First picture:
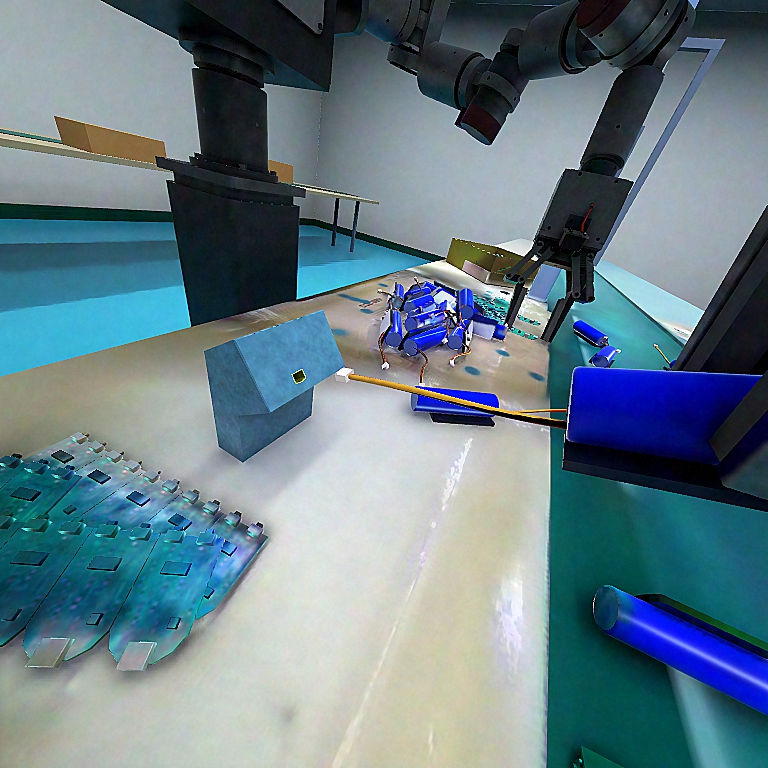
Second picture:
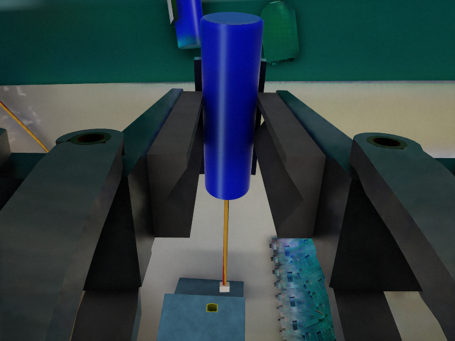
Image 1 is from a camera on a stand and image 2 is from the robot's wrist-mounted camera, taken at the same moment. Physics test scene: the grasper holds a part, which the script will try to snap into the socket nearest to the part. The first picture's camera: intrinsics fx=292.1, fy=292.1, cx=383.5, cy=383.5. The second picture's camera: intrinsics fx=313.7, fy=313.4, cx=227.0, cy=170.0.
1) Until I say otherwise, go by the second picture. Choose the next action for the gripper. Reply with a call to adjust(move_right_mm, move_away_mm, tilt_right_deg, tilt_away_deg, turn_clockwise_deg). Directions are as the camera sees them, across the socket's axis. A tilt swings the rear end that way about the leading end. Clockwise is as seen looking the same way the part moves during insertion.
adjust(-8.1, 0.8, -2, -12, 5)

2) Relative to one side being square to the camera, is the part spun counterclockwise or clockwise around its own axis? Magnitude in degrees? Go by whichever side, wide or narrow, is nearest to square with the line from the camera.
Unclear from this view: somewhere between 20 degrees clockwise and 8 degrees counterclockwise. A closer look or another angle would help.

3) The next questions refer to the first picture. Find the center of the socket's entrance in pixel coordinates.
(299,376)

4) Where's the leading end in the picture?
(339,374)

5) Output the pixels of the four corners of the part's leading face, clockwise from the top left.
(334,373), (342,367), (344,375), (336,381)

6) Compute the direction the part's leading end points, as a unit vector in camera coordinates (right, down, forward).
[-0.85, -0.09, 0.52]

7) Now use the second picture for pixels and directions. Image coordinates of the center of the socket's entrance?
(212,307)

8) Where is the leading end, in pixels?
(224,289)

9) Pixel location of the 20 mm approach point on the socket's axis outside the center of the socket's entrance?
(211,297)

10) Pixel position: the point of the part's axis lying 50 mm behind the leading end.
(226,231)

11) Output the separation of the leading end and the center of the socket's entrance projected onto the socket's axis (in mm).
34.4 mm

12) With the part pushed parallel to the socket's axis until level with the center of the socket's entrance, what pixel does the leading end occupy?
(224,307)

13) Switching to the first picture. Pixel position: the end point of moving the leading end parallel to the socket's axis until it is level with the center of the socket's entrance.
(286,383)

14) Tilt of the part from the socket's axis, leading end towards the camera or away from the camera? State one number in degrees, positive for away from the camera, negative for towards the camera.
-3

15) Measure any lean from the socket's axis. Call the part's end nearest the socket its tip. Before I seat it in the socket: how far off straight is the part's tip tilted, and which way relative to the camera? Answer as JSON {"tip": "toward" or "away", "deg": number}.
{"tip": "toward", "deg": 3}
